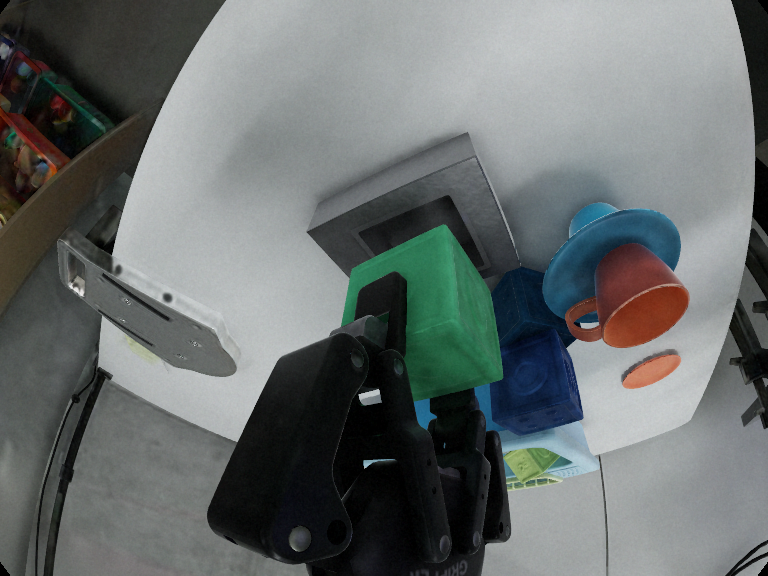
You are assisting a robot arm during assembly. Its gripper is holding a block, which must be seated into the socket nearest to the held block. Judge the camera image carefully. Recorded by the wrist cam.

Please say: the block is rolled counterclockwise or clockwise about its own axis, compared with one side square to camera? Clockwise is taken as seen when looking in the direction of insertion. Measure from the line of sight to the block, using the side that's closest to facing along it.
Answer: Counterclockwise
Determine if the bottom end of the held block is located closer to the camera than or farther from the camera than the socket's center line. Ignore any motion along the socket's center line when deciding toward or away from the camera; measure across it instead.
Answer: Closer
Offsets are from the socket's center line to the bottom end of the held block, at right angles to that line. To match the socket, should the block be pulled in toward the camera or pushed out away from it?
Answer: Pushed out
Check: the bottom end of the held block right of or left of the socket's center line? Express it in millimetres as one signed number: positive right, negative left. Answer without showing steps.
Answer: 0
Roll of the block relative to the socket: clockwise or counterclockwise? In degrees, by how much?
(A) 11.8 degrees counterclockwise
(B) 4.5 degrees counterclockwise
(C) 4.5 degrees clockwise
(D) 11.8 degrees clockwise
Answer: B
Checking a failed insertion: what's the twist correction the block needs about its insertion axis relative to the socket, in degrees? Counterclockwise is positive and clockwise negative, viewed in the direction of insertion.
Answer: -4.5°
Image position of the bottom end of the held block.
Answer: (423,279)
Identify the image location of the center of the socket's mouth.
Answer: (423,249)
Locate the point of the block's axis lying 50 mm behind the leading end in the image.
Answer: (425,365)
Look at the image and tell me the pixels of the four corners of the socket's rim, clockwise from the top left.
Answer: (356,232), (449,194), (485,265), (404,291)
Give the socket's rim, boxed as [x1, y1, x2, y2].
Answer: [356, 194, 485, 291]
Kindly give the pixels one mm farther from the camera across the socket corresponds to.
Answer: 1.3
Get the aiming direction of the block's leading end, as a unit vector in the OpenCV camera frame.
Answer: [0.06, -0.74, 0.66]
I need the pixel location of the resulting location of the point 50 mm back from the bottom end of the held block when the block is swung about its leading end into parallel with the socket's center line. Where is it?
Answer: (422,365)
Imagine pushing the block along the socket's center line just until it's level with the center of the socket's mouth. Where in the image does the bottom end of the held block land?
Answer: (423,244)
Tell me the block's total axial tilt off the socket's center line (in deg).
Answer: 1.5 degrees
